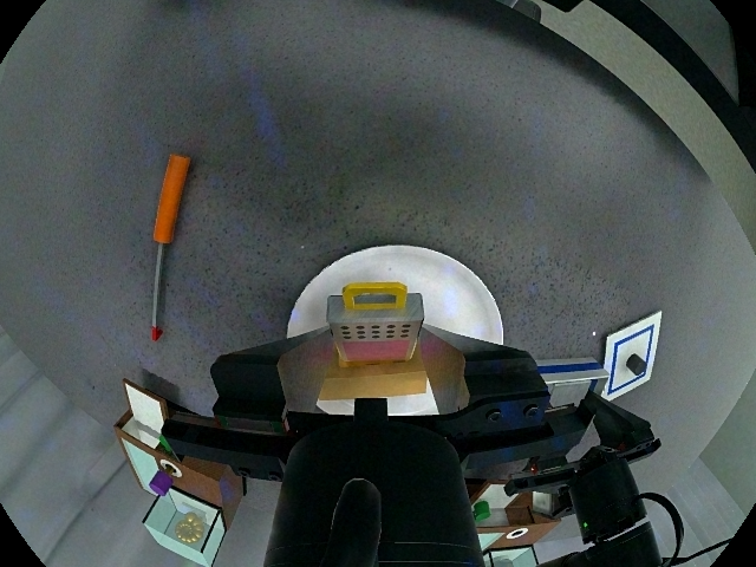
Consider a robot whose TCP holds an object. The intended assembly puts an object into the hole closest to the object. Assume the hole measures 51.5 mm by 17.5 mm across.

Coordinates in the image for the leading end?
(376, 350)
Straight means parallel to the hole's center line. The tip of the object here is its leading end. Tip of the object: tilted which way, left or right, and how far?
4° to the left
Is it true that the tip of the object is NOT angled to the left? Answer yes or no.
no
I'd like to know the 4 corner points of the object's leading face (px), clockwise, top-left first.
(341, 341), (410, 339), (411, 359), (341, 361)
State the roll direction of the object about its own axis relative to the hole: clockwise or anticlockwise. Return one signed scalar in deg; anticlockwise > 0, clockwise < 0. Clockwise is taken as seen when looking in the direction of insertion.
-1
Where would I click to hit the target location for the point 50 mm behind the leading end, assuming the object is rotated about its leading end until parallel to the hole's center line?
(366, 313)
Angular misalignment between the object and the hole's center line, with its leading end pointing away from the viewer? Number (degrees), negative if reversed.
9
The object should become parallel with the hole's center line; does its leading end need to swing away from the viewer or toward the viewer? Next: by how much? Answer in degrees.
Toward, 9 degrees
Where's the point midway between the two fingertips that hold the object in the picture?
(375, 328)
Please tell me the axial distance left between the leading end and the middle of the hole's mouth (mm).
5 mm
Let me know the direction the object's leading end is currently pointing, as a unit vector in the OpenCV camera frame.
[0.00, 0.52, 0.85]
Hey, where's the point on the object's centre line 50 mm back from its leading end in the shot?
(375, 322)
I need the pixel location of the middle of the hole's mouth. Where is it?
(373, 354)
